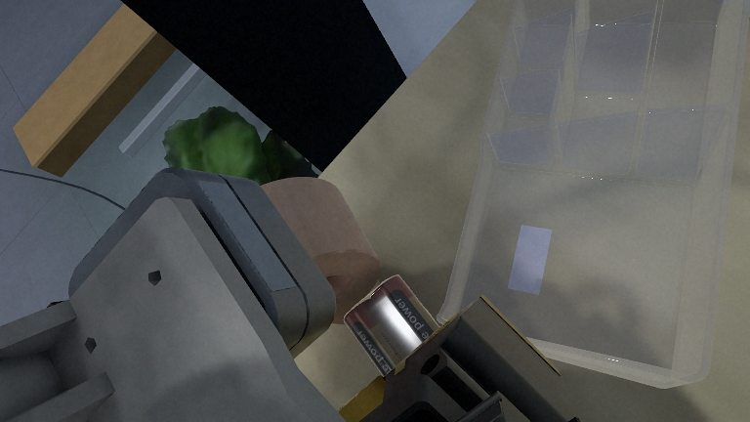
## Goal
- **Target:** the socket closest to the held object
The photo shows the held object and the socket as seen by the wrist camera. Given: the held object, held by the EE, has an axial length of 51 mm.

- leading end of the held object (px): [369, 294]
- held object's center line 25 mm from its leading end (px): [408, 347]
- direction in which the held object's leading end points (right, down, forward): [-0.60, -0.75, 0.29]
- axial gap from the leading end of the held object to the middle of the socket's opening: 4.6 mm
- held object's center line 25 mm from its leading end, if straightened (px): [399, 351]
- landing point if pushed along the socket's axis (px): [363, 284]
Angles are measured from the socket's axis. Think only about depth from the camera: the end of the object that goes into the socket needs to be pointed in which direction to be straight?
Away from the camera
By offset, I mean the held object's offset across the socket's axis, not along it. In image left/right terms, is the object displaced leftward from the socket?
No
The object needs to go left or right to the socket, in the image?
Left
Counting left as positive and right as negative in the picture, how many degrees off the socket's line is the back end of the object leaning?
-9°
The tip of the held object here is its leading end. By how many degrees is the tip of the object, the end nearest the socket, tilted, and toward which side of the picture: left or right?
9° to the left
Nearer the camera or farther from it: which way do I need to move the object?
Nearer the camera.
